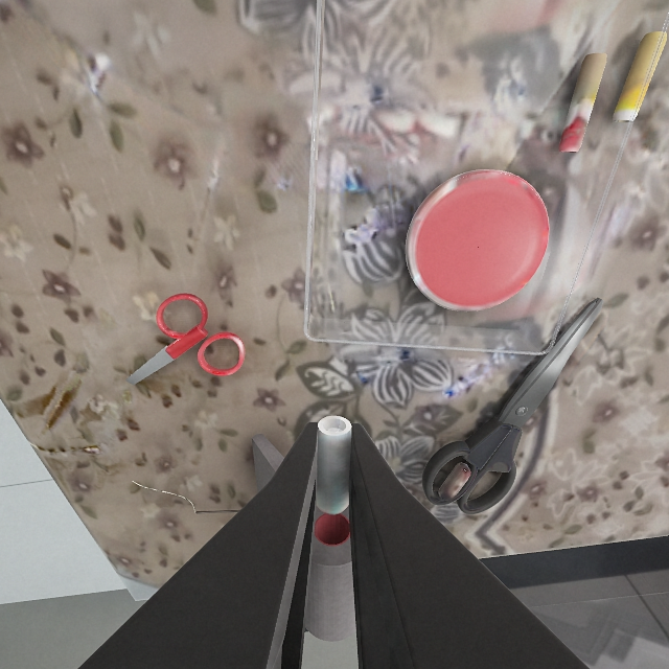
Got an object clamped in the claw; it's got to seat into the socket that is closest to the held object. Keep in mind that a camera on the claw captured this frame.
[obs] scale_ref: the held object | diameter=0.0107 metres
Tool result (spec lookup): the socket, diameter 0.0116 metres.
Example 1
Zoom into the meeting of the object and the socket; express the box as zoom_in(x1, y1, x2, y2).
zoom_in(210, 410, 430, 630)
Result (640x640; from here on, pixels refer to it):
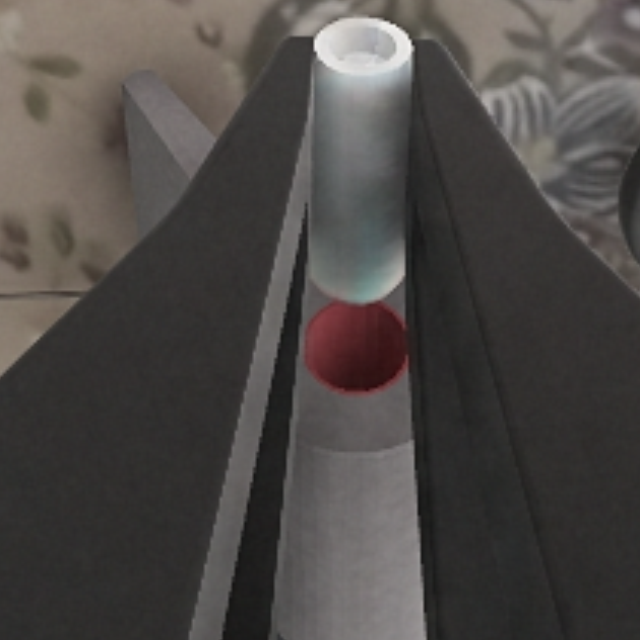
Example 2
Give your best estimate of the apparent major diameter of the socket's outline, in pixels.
101 px
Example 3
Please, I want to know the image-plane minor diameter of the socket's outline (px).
90 px
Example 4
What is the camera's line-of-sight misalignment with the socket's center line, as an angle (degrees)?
37°
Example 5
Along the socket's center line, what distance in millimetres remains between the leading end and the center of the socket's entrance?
16.6 mm
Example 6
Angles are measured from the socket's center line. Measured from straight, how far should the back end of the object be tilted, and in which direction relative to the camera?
3°, toward the camera
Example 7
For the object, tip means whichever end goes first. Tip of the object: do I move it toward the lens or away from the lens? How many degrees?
Away from the lens, 3°
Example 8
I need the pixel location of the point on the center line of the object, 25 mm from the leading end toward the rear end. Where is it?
(361, 73)
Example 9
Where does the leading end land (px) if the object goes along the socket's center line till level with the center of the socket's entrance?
(354, 375)
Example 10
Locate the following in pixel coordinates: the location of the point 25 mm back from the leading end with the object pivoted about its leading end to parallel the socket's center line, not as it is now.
(356, 81)
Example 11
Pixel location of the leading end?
(355, 269)
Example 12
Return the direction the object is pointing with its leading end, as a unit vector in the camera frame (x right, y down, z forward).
[-0.03, 0.93, 0.37]
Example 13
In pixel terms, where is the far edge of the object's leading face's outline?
(355, 229)
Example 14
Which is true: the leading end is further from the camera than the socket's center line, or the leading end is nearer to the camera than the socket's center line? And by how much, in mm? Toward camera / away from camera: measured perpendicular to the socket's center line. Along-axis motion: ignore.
Nearer, 3.9 mm
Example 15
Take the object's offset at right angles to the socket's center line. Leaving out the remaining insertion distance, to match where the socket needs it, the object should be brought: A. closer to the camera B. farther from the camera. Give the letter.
B
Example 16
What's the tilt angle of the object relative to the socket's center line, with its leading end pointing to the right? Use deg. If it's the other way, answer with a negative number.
-1
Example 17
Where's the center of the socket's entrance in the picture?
(357, 344)
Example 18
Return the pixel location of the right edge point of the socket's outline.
(408, 344)
